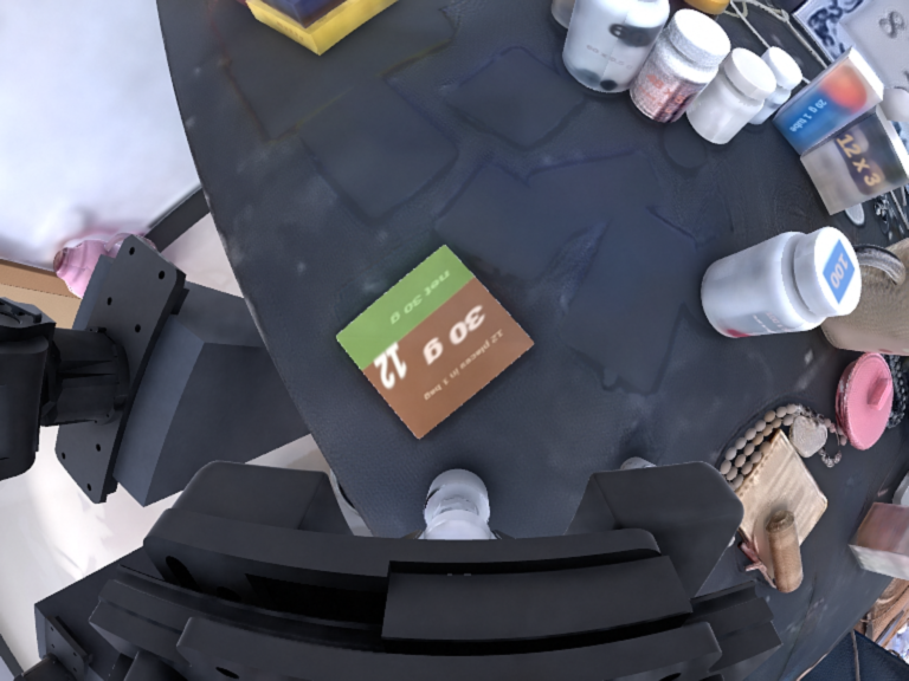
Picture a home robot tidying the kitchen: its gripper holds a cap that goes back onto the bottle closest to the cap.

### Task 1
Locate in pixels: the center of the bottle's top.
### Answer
(455, 524)
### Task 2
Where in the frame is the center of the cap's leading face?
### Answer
(457, 538)
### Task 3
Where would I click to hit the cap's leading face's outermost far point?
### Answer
(456, 566)
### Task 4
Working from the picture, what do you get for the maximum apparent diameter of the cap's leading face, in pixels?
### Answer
67 px
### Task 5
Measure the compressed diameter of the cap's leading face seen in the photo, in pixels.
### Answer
58 px
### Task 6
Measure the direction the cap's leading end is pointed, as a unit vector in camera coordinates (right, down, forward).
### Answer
[0.01, 0.03, 1.00]
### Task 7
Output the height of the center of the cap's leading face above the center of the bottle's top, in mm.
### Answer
20 mm
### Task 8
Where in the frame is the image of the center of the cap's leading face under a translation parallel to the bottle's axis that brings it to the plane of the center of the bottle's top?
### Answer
(458, 520)
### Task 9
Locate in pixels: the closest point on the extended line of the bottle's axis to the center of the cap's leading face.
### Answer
(454, 542)
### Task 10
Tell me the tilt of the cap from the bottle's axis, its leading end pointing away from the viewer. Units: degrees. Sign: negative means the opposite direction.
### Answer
-2
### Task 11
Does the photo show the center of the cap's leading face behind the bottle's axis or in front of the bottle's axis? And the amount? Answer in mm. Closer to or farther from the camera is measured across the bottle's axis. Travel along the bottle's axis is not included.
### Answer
In front, 2 mm
